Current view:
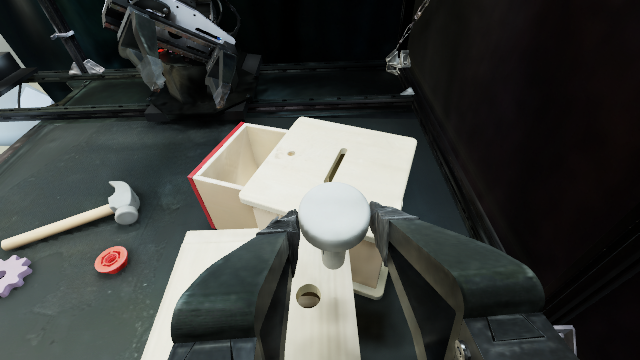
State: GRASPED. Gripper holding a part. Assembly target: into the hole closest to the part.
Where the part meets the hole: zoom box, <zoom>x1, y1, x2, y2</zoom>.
<zoom>270, 180, 430, 340</zoom>
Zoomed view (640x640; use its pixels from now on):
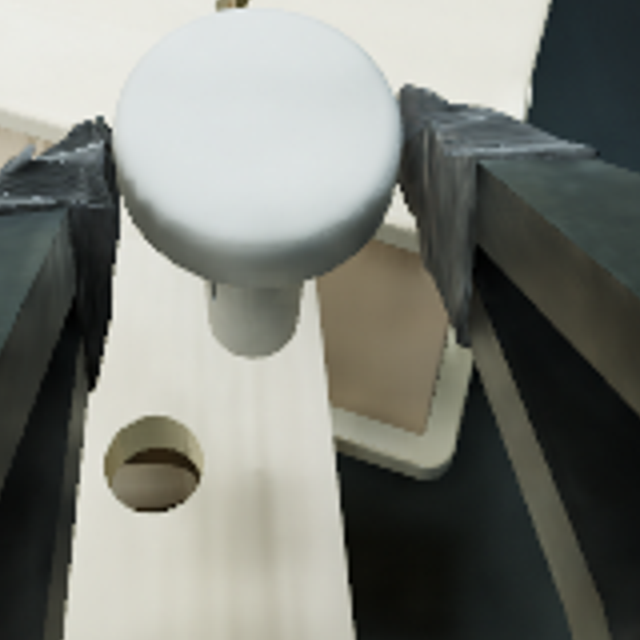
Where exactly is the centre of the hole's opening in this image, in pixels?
(153, 463)
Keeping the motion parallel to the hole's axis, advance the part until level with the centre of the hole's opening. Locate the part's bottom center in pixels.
(252, 409)
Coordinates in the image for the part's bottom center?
(253, 315)
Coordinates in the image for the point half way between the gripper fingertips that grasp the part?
(252, 124)
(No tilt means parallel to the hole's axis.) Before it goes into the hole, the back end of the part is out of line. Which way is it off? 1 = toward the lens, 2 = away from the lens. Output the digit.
1
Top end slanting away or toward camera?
toward
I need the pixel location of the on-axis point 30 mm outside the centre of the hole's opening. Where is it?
(143, 371)
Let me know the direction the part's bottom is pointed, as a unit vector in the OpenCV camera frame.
[0.03, 0.62, 0.78]
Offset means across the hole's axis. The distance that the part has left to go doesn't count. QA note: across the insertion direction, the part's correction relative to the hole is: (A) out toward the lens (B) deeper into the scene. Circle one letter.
A
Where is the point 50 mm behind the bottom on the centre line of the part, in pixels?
(256, 141)
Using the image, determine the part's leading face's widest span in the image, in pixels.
91 px
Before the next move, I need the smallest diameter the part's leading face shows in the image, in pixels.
86 px
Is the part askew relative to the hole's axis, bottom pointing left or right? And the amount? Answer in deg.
0 deg
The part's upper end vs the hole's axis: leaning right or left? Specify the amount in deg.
0 deg
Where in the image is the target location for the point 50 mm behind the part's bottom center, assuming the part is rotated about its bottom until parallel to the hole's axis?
(255, 98)
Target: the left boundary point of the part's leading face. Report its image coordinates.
(207, 318)
